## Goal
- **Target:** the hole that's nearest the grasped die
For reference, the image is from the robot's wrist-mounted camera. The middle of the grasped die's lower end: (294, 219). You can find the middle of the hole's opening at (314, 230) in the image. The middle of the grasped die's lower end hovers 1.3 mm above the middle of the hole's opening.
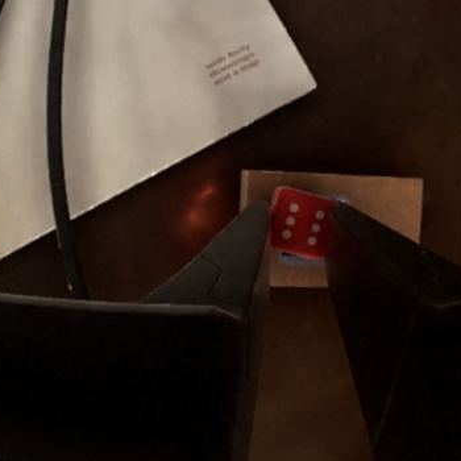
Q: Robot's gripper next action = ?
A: Swing the grasped die's rear end 3° right, pivoting on its leading end. Twist it 13° counterclockwise, as seen from its rear end. Move the grasped die 6 mm right and 3 mm down in the image. Then push it straight in.
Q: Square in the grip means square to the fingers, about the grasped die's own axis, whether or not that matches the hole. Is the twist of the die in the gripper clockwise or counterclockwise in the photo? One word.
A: clockwise
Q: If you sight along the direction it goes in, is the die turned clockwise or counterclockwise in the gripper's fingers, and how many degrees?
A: Clockwise, 17 degrees
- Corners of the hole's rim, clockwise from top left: (284, 196), (347, 199), (342, 262), (280, 261)
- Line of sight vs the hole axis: 15°
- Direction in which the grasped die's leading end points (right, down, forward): [-0.01, 0.05, 1.00]
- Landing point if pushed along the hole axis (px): (293, 219)
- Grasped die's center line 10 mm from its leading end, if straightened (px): (302, 224)
